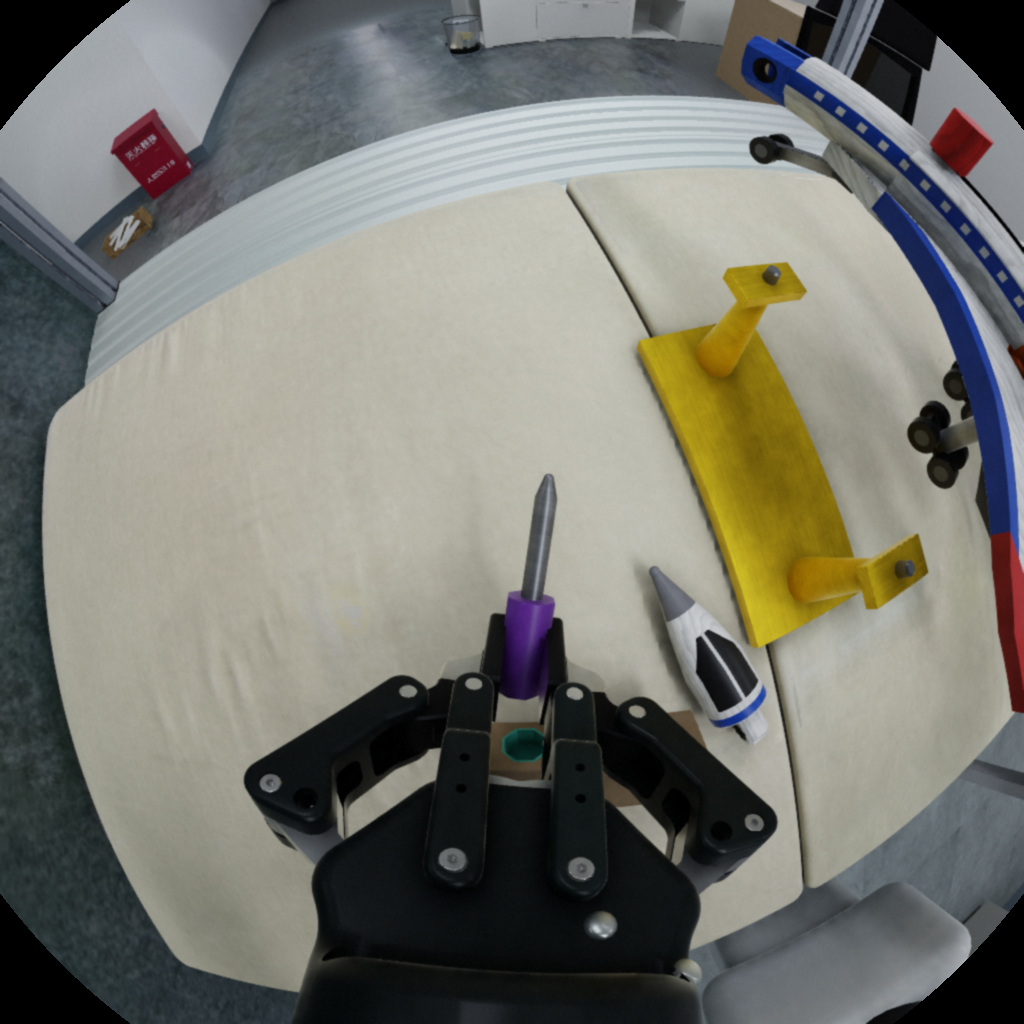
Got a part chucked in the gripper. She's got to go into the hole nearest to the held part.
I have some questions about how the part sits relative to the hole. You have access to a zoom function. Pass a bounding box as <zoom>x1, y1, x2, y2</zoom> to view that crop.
<zoom>370, 490, 730, 850</zoom>
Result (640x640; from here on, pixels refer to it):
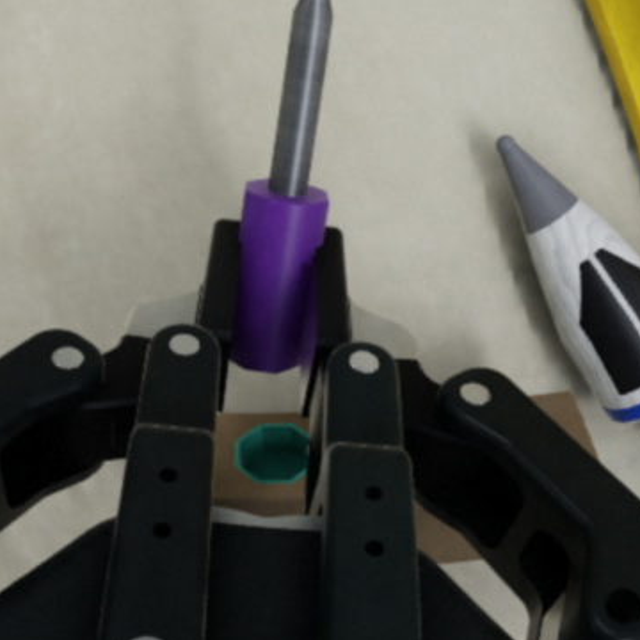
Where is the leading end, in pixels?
(261, 353)
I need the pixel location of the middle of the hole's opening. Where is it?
(275, 452)
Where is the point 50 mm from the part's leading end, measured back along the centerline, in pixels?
(296, 132)
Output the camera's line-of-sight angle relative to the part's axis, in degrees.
62.2 degrees
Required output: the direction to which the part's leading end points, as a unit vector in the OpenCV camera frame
[-0.13, 0.99, 0.09]
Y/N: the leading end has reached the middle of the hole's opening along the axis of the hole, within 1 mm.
no
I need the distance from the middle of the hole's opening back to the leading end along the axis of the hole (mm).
36.7 mm
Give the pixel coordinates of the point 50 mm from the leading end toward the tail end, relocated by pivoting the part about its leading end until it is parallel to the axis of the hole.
(249, 151)
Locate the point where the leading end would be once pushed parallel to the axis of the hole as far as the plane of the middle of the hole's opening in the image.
(267, 460)
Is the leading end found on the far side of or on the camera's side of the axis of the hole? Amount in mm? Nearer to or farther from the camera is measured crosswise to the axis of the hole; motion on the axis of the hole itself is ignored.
camera's side, 2.4 mm
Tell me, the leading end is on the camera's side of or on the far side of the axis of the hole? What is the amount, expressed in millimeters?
camera's side, 2.4 mm
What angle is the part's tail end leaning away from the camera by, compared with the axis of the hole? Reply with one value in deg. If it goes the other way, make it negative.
13.9
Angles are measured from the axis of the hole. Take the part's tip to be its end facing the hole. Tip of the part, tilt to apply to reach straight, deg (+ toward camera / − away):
-13.9°
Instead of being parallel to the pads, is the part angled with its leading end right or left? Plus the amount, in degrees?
left, 1.4 degrees
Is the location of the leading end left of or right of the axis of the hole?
left
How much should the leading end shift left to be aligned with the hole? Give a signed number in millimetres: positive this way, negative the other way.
-2.0
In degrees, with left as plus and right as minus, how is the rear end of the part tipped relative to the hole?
-10.8°
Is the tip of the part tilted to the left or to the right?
The tip is tilted to the left.
